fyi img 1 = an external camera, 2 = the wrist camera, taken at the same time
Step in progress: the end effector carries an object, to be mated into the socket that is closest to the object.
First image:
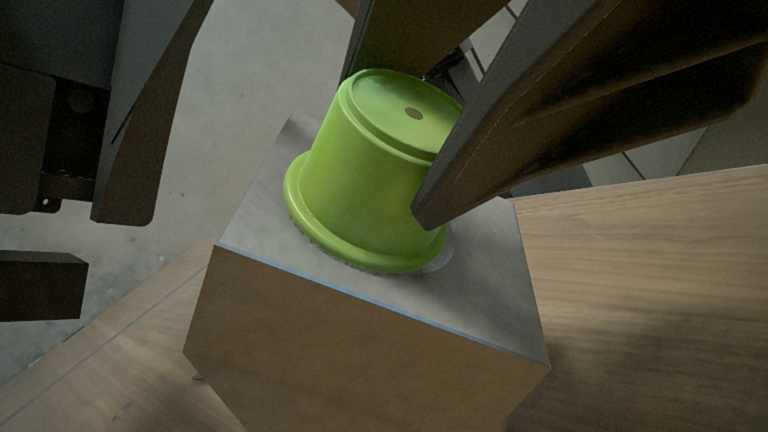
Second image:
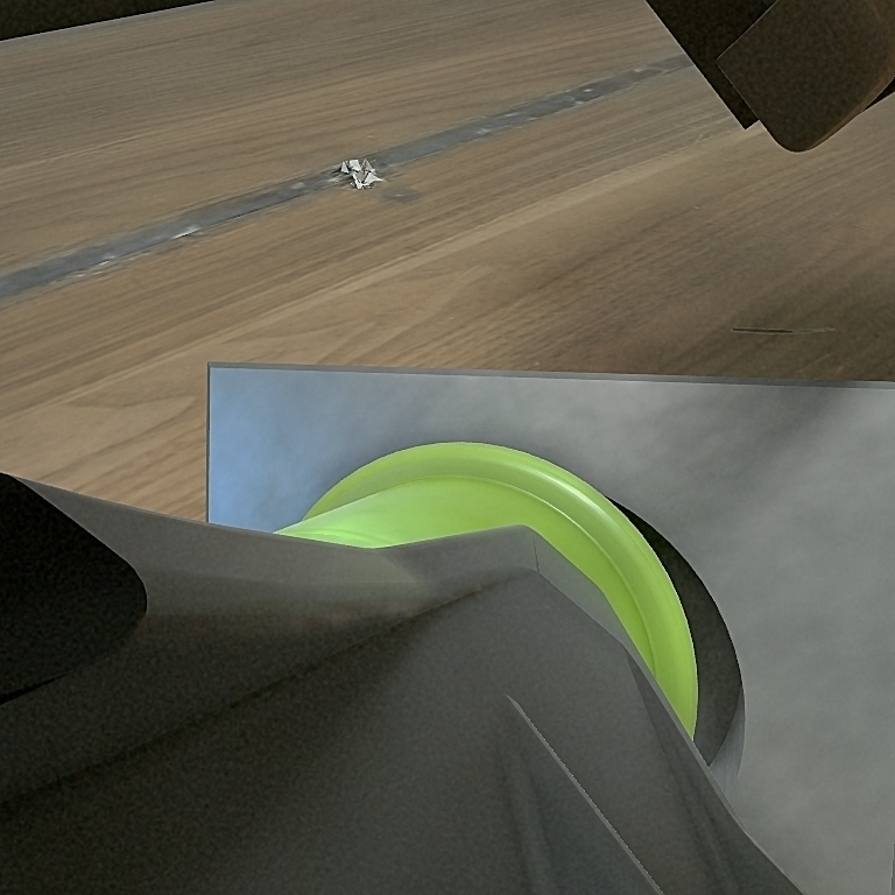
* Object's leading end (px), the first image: (366, 207)
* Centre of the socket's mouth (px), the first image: (377, 211)
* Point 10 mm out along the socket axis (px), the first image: (390, 185)
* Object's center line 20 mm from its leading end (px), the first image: (392, 155)
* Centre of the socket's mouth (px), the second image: (503, 700)
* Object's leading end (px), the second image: (466, 667)
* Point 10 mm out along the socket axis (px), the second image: (481, 731)
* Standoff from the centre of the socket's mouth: 2 mm
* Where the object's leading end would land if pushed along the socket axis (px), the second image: (472, 661)
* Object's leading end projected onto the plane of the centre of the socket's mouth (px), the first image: (363, 213)
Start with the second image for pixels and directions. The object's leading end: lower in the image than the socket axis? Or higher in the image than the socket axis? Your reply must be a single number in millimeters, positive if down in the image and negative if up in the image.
-4
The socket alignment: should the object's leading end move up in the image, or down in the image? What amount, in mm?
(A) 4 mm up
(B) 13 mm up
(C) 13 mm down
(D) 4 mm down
D
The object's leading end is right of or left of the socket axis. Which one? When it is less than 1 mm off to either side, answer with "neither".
Left
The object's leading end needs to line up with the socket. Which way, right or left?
Right
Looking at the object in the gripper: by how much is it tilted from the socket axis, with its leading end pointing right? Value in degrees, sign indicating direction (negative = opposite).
+5.2
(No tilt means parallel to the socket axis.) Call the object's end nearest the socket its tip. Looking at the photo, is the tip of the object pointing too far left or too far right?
It's pointing too far right.
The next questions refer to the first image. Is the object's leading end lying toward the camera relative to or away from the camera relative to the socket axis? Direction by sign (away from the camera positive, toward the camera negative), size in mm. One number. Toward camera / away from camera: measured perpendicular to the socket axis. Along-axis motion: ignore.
-4
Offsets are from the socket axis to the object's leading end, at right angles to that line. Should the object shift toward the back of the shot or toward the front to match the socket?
Toward the back
